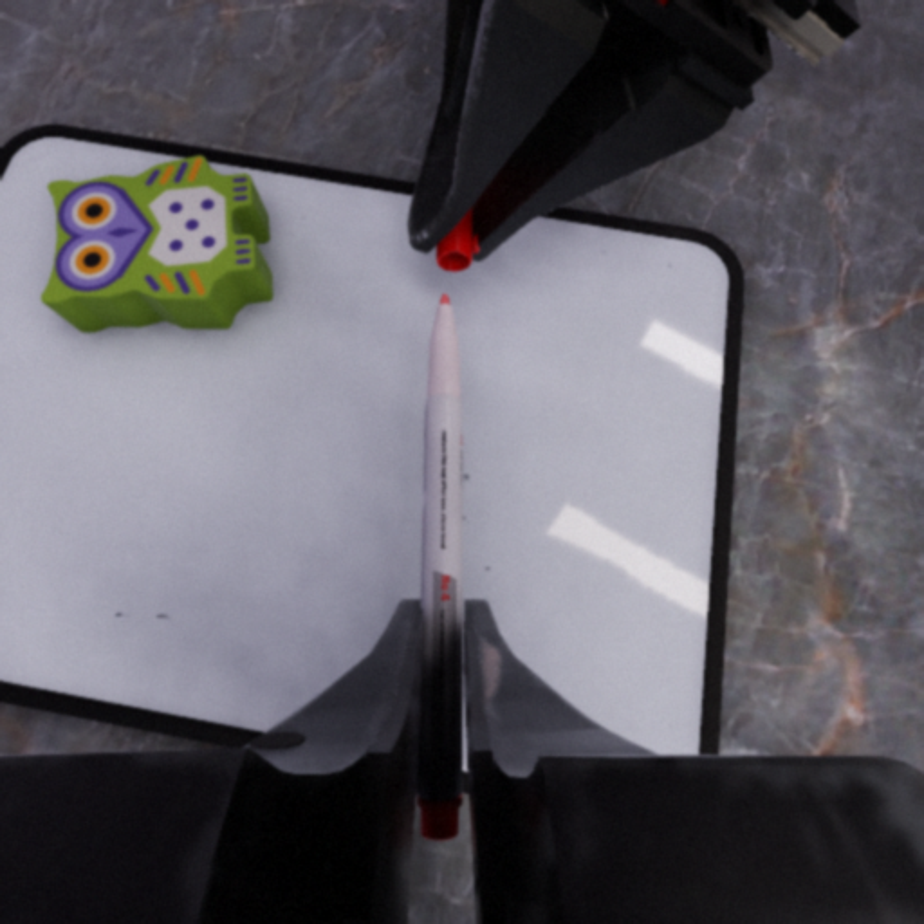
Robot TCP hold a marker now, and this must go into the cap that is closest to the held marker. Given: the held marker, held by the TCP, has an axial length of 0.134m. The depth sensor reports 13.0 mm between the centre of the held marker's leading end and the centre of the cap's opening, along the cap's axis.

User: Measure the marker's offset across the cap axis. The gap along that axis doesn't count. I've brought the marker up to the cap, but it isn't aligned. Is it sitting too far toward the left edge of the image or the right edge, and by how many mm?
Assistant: The left edge, 2.7 mm
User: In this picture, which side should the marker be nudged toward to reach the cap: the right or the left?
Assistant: It should be nudged toward the right.
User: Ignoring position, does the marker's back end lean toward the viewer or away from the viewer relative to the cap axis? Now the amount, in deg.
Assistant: 2° toward
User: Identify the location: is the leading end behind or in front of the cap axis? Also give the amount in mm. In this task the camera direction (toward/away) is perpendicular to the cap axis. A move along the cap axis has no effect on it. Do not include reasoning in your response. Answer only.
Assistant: 3.6 mm in front
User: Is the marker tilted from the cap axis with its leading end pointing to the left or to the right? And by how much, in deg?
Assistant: 0°
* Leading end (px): (444, 294)
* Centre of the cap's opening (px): (454, 261)
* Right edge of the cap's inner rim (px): (469, 261)
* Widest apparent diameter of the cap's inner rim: 30 px
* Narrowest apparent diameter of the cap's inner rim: 18 px
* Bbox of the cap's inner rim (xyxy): [439, 252, 469, 270]
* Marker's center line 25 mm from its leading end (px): (444, 375)
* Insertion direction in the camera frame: [-0.01, -0.97, 0.25]
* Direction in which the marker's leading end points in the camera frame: [0.00, -0.96, 0.29]
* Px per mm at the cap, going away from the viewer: 2.0
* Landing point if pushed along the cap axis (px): (444, 254)
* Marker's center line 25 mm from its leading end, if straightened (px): (444, 376)
